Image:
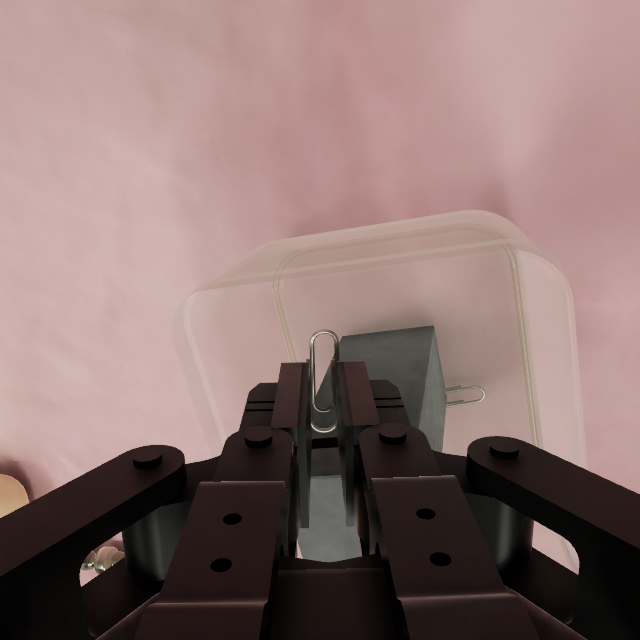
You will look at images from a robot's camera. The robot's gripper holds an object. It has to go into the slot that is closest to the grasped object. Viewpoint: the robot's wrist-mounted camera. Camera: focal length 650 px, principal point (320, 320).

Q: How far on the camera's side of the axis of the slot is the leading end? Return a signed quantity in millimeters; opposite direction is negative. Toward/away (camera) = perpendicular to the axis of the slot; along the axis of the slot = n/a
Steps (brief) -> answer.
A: Leading end at (324, 432), slot at (329, 442)
Gap along the axis ≈ 6.4 mm
Pushed straight in, it lands at (330, 453)
Its miss has a component of 10.9 px nearer to the camera
Scale that way ≈ 2.09 px/mm
Offset = 10.9 / 2.09 = 5.2 mm
Answer: +5.2

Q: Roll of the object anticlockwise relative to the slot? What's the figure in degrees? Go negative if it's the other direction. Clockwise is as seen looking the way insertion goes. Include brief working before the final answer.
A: Across its leading end, its midline runs from (312, 433) to (336, 432)
Matched to the slot, that would run from (312, 431) to (336, 433)
So it's rolled about 15° anticlockwise
Answer: +15

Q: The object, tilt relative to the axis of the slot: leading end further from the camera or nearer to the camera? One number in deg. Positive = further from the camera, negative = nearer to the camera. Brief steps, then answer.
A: If it were straight, the object would be seen about 59° from end-on
It's seen about 57° from end-on
Its tail end leans 59 - 57 = 2° nearer to the camera, so its leading end points further from the camera
Answer: +2

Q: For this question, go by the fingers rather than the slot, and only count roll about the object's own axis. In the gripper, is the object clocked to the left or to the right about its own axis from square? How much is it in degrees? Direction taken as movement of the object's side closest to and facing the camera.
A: Right, 2 deg

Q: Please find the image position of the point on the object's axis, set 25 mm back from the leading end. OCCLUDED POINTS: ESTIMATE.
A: (322, 342)

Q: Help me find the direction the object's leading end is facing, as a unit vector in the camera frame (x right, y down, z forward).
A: [0.02, 0.92, 0.39]

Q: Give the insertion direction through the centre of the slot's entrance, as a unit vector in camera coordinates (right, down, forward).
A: [0.23, 0.91, 0.36]

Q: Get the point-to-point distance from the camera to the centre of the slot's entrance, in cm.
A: 17.4 cm

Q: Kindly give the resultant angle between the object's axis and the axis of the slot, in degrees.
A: 12 deg
